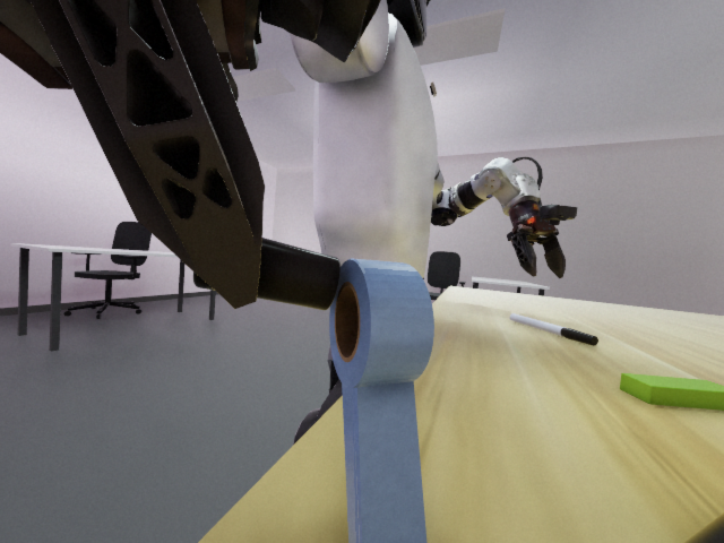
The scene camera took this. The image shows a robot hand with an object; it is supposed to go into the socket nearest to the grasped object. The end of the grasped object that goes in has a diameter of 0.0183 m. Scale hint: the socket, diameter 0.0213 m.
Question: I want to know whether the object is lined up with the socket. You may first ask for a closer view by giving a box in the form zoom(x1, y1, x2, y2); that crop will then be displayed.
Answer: zoom(210, 200, 420, 410)
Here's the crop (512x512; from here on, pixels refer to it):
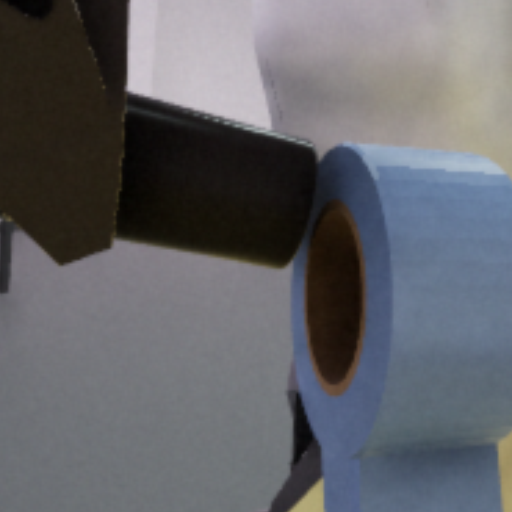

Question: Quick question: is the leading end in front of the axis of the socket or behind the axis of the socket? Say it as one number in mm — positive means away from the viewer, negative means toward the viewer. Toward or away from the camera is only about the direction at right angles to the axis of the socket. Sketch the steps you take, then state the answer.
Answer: Leading end at (296, 204), socket at (330, 295)
Gap along the axis ≈ 2.5 mm
Pushed straight in, it lands at (313, 205)
Its miss has a component of 19.6 px away from the viewer
Scale that way ≈ 2.31 px/mm
Offset = 19.6 / 2.31 = 8.5 mm
Answer: 8.5

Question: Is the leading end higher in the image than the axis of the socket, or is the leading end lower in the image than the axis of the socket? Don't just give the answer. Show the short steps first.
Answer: Leading end at (296, 204), socket at (330, 295)
Gap along the axis ≈ 2.5 mm
Pushed straight in, it lands at (313, 205)
Its miss has a component of 89.2 px toward the top of the picture
Scale that way ≈ 7.61 px/mm
Offset = 89.2 / 7.61 = 11.7 mm
Answer: Higher

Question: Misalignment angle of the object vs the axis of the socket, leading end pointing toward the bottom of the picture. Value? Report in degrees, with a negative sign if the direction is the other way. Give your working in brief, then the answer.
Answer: Leading end at (296, 204)
20 mm back along its center line: (146, 171)
If it were straight, that would be at (142, 197)
The difference has a component of 26.7 px toward the top of the picture
At about 7.87 px/mm, that's 26.7 / 7.87 = 3.4 mm
Its rear end leans asin(3.4 / 20) = 10° that way, so its leading end points toward the bottom of the picture
Answer: 10

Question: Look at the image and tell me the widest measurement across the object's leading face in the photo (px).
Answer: 133

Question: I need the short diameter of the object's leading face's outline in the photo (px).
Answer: 33

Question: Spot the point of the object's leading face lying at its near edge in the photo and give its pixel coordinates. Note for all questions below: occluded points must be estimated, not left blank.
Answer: (315, 200)

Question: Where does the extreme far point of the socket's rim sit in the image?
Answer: (306, 289)

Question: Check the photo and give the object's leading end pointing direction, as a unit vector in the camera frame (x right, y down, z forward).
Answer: [0.91, 0.23, 0.35]

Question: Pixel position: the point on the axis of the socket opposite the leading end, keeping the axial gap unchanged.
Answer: (311, 295)

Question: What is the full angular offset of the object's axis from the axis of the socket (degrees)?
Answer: 10
